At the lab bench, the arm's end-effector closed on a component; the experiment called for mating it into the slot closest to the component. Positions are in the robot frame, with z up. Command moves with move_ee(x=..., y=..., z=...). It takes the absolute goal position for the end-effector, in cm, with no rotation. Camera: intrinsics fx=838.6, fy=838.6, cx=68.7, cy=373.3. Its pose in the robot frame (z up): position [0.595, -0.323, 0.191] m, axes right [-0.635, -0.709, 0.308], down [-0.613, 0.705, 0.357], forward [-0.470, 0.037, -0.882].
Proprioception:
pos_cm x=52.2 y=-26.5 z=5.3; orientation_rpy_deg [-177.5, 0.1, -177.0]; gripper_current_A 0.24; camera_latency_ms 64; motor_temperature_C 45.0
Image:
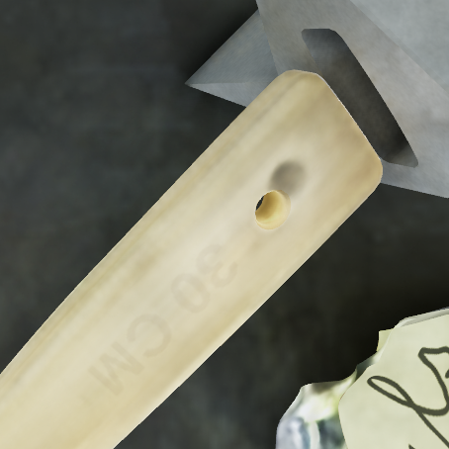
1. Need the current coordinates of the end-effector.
x=52.2 y=-26.5 z=5.3
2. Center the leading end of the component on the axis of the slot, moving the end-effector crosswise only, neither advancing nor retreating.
move_ee(x=52.3, y=-26.5, z=5.4)
